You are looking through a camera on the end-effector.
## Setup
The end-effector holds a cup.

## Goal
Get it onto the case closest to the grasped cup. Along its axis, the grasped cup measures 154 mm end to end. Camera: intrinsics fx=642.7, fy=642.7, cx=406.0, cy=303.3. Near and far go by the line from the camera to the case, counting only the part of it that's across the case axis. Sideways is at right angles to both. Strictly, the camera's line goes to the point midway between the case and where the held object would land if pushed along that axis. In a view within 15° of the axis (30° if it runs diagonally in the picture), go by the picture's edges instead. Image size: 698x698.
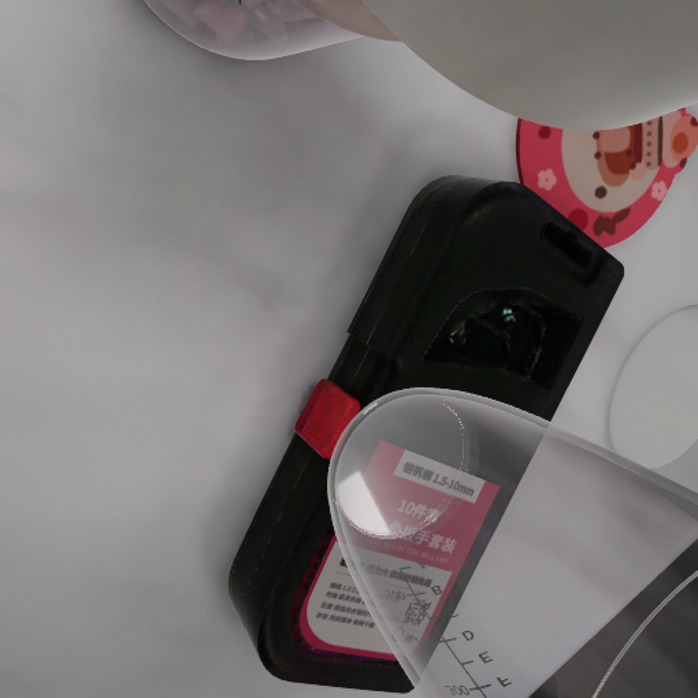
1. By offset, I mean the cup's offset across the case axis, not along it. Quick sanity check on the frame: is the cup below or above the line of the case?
Below
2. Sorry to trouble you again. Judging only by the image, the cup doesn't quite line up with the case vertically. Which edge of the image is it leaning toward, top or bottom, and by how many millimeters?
Bottom, 15.9 mm
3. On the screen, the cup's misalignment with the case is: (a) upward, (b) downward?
(b) downward
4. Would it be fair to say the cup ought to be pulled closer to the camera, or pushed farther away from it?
pushed
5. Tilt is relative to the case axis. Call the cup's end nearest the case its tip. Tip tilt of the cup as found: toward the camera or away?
As found, the tip is tilted 4° away from the camera.
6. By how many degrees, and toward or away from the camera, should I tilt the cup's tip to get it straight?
4 degrees, toward the camera.
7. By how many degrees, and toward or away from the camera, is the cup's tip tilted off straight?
4 degrees, away from the camera.
